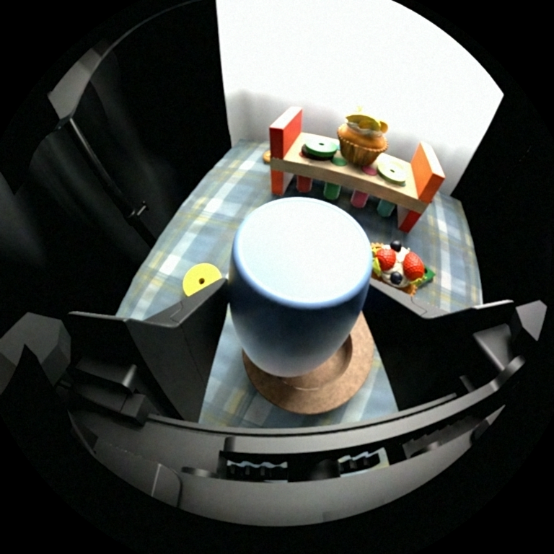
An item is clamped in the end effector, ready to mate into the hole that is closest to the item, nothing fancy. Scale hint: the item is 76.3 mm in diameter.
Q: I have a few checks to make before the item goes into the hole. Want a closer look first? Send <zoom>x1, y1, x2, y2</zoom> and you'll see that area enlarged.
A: <zoom>170, 180, 390, 400</zoom>
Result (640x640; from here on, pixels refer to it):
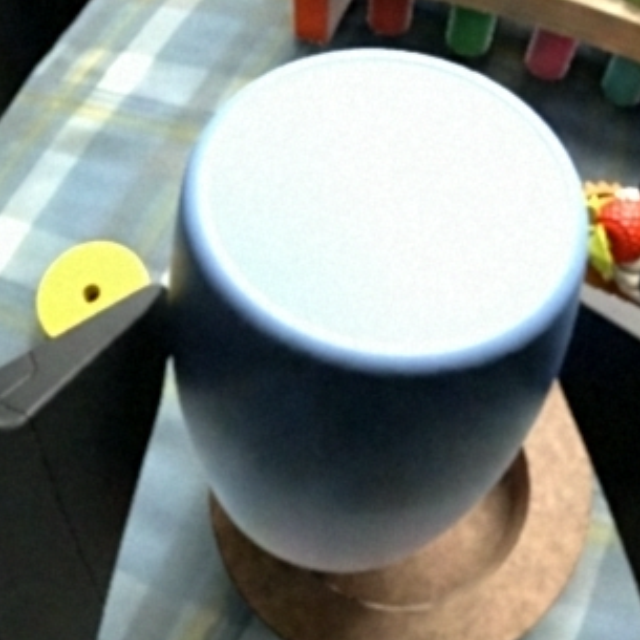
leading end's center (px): x=343, y=432
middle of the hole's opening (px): x=408, y=483
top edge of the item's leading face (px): x=340, y=309
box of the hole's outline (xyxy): [279, 363, 530, 610]
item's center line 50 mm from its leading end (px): x=358, y=359
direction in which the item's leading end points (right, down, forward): [-0.01, 0.51, 0.86]
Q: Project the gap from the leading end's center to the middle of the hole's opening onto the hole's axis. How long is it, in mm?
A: Hard to tell from nearly end-on: roughly 2 to 22 mm. A side view would settle it.
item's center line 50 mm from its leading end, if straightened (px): x=353, y=377
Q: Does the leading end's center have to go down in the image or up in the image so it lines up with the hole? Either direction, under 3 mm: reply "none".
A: down
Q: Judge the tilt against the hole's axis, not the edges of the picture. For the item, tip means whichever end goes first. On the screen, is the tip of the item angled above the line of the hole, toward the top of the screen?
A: No
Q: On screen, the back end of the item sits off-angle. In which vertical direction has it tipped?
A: Up
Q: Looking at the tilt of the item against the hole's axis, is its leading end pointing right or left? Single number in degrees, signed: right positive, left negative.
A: -1
